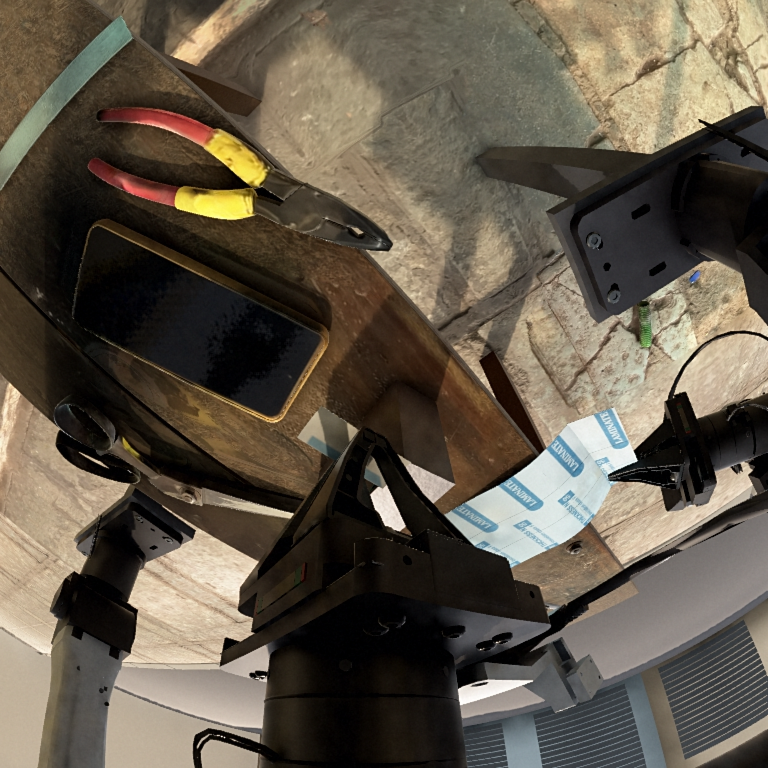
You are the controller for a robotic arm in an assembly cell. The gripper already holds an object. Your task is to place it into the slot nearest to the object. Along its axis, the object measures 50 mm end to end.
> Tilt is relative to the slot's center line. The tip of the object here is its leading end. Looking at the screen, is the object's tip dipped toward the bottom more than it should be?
Yes
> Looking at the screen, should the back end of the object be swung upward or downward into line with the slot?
downward
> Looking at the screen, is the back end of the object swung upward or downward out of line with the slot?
upward
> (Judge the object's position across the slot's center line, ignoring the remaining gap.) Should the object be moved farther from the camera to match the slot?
Yes
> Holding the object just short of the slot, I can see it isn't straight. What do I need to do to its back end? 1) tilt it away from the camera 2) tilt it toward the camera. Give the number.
2
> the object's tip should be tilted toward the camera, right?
no
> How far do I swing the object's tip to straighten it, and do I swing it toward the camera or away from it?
5°, away from the camera
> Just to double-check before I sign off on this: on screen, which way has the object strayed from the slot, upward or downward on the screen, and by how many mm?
Upward, 3.8 mm
